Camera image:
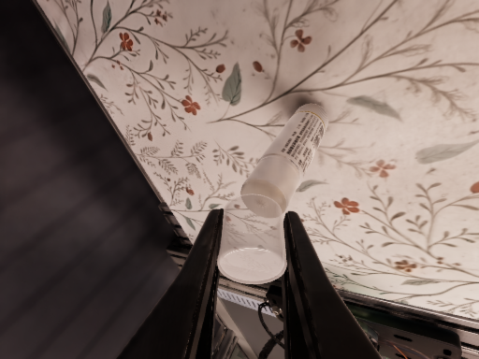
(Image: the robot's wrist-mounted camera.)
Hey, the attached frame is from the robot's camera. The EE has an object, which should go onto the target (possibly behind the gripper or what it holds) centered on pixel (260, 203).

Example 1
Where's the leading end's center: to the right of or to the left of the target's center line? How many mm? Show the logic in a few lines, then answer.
Leading end at (252, 215), target at (260, 203)
Gap along the axis ≈ 7.7 mm
Pushed straight on, it lands at (259, 203)
Its miss has a component of 0.6 px to the left
Scale that way ≈ 2.19 px/mm
Offset = 0.6 / 2.19 = 0.3 mm
Answer: Left, 0.3 mm

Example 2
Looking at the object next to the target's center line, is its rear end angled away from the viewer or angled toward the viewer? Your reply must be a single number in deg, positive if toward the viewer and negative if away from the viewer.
+9

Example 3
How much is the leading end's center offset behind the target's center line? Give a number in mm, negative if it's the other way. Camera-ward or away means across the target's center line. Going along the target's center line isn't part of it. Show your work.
Leading end at (252, 215), target at (260, 203)
Gap along the axis ≈ 7.7 mm
Pushed straight on, it lands at (259, 203)
Its miss has a component of 0.5 px away from the viewer
Scale that way ≈ 1.41 px/mm
Offset = 0.5 / 1.41 = 0.4 mm
Answer: +0.4
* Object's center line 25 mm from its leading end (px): (251, 267)
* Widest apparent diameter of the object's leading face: 59 px
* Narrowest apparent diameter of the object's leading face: 40 px
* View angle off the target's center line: 49 degrees
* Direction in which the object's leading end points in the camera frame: [0.05, -0.64, 0.77]
